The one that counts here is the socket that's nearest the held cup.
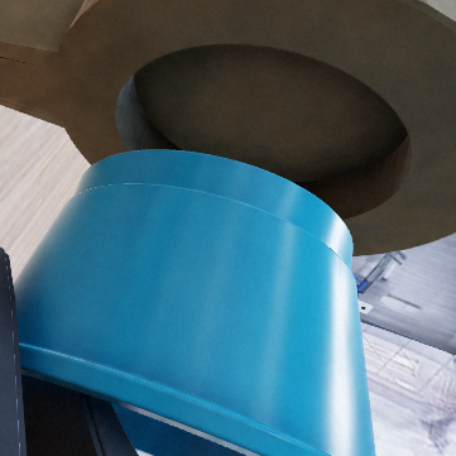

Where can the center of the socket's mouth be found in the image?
[246, 149]
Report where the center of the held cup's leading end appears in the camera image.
[203, 226]
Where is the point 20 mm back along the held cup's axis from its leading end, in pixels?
[179, 317]
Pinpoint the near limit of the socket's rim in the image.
[279, 48]
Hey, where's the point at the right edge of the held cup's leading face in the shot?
[345, 264]
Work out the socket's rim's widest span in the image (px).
300
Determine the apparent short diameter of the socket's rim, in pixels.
173
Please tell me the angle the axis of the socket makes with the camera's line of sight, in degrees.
53.6
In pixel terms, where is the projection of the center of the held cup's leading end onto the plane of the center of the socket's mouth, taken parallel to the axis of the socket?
[228, 147]
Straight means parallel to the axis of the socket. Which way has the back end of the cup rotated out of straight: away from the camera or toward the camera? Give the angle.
Away from the camera, 1.9°
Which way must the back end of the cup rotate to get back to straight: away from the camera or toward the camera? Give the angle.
Toward the camera, 1.9°
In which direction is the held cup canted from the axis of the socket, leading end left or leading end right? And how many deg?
2.7 deg left
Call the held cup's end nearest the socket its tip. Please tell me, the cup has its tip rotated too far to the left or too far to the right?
Too far to the left.
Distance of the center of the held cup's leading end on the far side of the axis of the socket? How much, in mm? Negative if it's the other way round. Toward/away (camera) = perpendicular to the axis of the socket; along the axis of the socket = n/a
0.9
